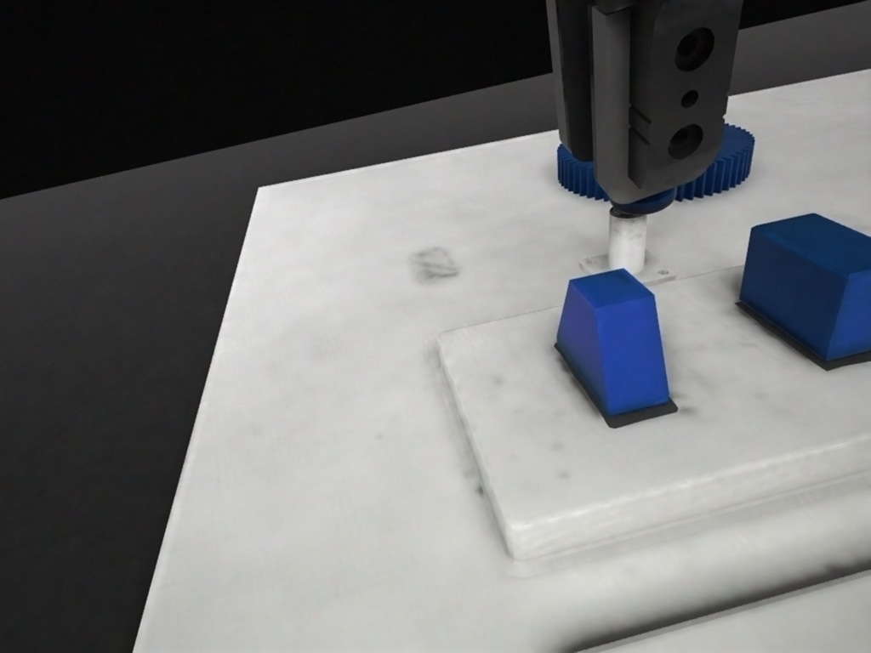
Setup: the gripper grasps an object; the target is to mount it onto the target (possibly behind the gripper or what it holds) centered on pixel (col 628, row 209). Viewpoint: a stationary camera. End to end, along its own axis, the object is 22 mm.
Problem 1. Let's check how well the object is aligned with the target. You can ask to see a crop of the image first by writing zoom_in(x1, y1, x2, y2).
zoom_in(580, 120, 690, 230)
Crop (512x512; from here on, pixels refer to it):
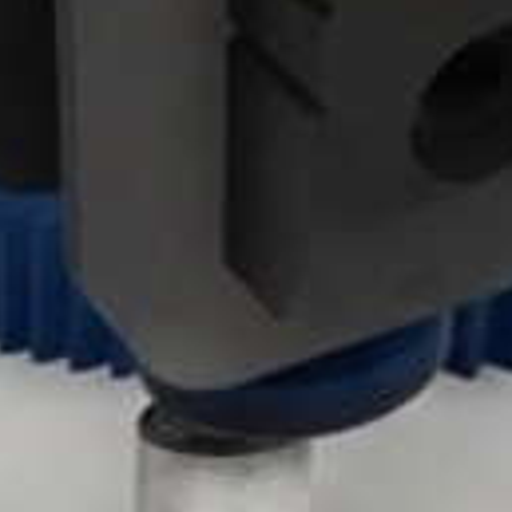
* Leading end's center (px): (288, 356)
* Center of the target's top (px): (226, 412)
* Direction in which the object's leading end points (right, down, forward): [0.24, 0.67, 0.70]
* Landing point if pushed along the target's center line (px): (286, 396)
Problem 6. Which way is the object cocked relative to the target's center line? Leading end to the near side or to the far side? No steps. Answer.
Far side
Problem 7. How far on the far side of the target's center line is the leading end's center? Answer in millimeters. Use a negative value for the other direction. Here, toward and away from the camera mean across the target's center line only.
+2
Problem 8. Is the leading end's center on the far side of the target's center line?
Yes
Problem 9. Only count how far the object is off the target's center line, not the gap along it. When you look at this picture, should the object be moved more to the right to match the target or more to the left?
left
